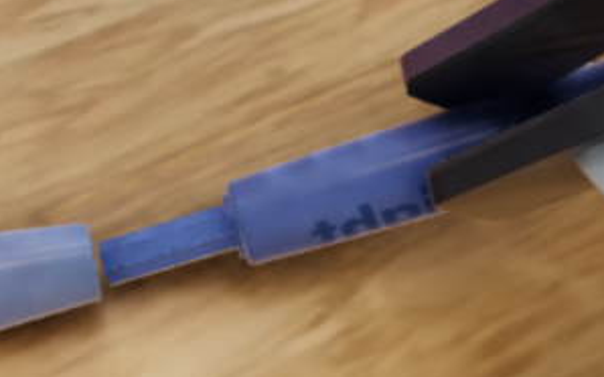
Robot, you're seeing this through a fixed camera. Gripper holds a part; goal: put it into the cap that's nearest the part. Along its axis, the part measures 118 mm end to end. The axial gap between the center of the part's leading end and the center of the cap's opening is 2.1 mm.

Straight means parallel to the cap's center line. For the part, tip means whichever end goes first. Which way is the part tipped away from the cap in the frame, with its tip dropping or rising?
dropping
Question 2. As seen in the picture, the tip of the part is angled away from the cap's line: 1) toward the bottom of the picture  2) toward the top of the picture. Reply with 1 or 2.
1
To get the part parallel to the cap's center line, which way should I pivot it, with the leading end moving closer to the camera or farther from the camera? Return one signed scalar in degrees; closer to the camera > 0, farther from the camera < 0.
10
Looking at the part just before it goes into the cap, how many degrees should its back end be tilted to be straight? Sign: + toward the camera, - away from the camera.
-10°
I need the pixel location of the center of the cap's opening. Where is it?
(93,260)
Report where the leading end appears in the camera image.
(105,264)
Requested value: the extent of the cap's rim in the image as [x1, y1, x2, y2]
[86, 226, 101, 295]
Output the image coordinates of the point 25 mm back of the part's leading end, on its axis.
(230,226)
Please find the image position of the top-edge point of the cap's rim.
(86,225)
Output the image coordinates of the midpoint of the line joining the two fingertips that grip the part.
(448,141)
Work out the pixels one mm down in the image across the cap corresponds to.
5.3
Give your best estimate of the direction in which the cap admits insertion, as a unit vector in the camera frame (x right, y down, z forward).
[-0.98, 0.20, -0.07]
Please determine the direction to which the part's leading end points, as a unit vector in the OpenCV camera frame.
[-0.95, 0.29, 0.11]
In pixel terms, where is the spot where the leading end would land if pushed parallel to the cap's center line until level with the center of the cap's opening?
(94,266)
